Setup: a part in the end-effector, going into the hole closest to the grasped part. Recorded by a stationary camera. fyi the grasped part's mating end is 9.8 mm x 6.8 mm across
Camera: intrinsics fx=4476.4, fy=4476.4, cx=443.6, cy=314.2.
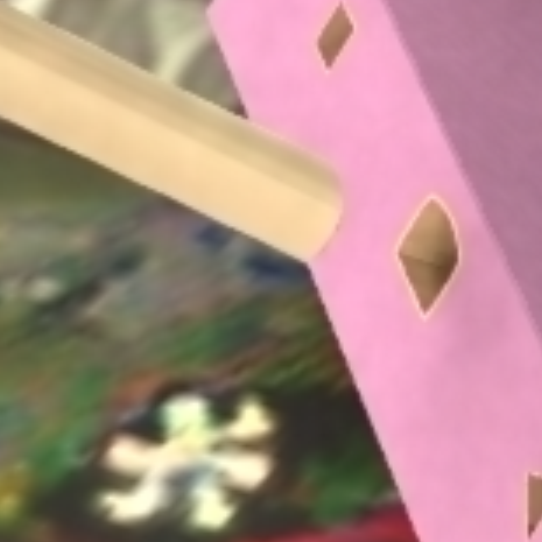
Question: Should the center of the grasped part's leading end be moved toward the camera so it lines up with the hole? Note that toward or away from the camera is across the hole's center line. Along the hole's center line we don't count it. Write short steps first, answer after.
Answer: Leading end at [325, 210], hole at [430, 252]
Gap along the axis ≈ 12.6 mm
Pushed straight in, it lands at [443, 248]
Its miss has a component of 11.2 px toward the camera
Scale that way ≈ 5.28 px/mm
Offset = 11.2 / 5.28 = 2.1 mm
Answer: No
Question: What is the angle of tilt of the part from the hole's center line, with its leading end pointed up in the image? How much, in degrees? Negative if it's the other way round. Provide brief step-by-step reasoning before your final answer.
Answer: Leading end at [325, 210]
20 mm back along its center line: [136, 120]
If it were straight, that would be at [131, 146]
The difference has a component of 26.1 px up in the image
At about 11.46 px/mm, that's 26.1 / 11.46 = 2.3 mm
Its tail end leans asin(2.3 / 20) = 7° that way, so its leading end points down in the image
Answer: -7
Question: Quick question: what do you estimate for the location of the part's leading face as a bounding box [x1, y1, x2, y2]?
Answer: [297, 163, 348, 263]
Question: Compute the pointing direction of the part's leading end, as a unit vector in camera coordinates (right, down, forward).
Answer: [0.81, 0.38, 0.44]
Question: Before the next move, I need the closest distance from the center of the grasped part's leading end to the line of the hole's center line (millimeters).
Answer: 2.2
